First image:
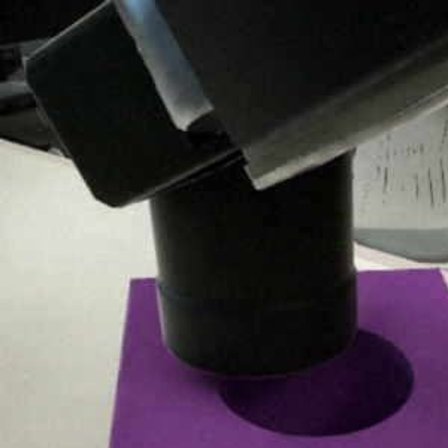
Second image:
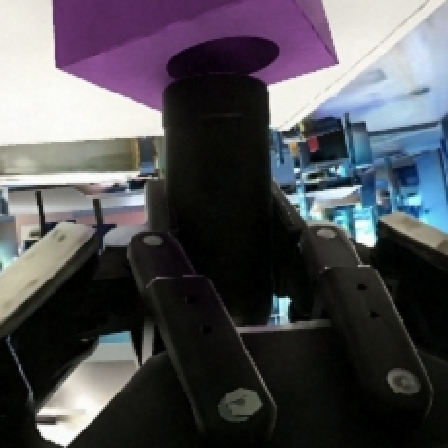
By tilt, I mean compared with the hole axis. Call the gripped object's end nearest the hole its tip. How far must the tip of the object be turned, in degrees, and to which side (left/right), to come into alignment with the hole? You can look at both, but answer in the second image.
6 degrees, left
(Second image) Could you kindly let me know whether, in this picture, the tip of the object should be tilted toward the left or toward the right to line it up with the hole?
The tip should be tilted toward the left.
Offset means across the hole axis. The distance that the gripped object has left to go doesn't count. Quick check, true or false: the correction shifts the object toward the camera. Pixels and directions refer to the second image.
True
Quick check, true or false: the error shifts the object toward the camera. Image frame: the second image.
False
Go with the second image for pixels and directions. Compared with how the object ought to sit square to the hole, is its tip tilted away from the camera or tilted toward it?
Toward it
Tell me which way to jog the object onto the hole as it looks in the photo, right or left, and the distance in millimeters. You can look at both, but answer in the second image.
Right, 4 millimeters
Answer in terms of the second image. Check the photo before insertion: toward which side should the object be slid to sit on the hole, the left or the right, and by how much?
The right, 4 mm
